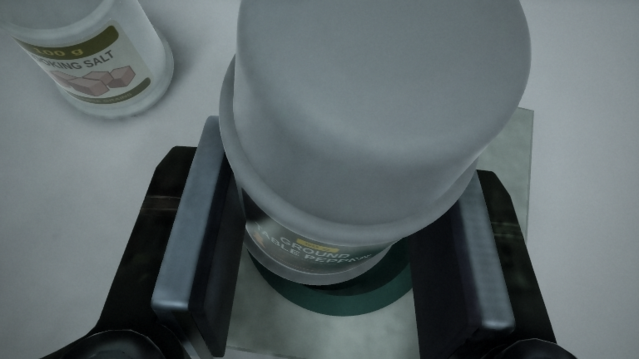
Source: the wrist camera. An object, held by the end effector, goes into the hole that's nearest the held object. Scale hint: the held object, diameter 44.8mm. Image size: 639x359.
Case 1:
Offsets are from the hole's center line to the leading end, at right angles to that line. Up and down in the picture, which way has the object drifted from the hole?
Up

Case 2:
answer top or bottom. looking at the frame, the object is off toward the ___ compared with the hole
top

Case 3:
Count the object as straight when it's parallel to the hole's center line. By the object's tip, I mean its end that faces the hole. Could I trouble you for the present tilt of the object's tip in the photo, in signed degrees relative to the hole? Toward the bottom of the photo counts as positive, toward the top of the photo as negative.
+5°

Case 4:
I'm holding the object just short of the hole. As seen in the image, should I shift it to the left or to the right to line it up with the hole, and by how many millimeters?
To the right, 8.6 mm

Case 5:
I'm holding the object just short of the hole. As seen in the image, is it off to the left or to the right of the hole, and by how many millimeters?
To the left, 8.6 mm
